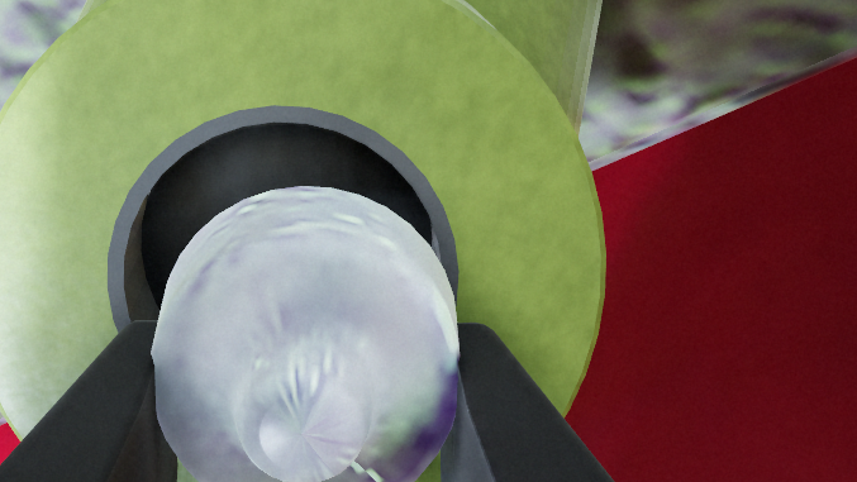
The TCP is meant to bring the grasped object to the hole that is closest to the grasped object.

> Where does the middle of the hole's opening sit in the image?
(282, 279)
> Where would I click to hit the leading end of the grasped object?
(308, 323)
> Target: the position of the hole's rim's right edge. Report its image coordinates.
(441, 291)
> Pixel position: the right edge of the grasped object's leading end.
(455, 334)
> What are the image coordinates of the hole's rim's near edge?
(293, 122)
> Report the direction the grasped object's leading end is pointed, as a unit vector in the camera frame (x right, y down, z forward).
[0.02, -0.28, 0.96]
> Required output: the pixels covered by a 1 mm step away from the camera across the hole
11.3
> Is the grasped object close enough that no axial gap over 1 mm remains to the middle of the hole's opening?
No
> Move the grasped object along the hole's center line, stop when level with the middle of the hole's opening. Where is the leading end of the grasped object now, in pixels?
(310, 281)
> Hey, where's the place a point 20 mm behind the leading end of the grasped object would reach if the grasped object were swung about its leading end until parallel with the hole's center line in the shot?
(305, 412)
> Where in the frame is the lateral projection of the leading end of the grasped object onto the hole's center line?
(278, 321)
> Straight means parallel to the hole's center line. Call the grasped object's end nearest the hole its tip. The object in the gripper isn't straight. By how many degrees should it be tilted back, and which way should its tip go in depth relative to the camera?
3.1°, tip away from the camera
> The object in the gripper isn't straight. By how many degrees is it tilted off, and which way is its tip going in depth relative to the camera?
3.1°, tip toward the camera
